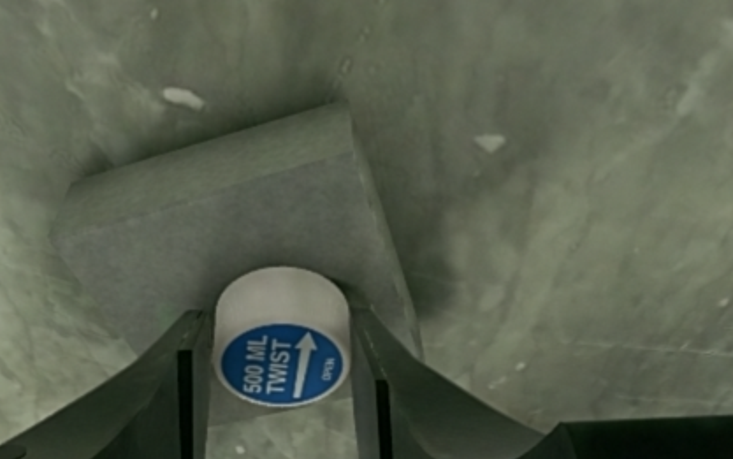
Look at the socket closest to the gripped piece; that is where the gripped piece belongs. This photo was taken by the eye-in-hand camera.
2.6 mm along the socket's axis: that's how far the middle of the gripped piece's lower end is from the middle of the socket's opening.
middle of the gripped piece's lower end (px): (282, 316)
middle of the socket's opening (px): (309, 324)
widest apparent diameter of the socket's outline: 133 px
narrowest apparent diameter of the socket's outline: 93 px
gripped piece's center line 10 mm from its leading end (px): (282, 349)
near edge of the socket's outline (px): (310, 274)
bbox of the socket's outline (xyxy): [243, 275, 376, 367]
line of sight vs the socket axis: 46 degrees
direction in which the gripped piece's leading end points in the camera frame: [-0.02, -0.68, 0.74]
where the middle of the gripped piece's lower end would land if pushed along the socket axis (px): (282, 308)
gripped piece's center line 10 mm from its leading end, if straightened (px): (281, 349)
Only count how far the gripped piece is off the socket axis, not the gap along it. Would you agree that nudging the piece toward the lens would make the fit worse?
Yes
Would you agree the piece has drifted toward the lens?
Yes
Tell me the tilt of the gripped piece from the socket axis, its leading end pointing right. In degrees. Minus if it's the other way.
-1
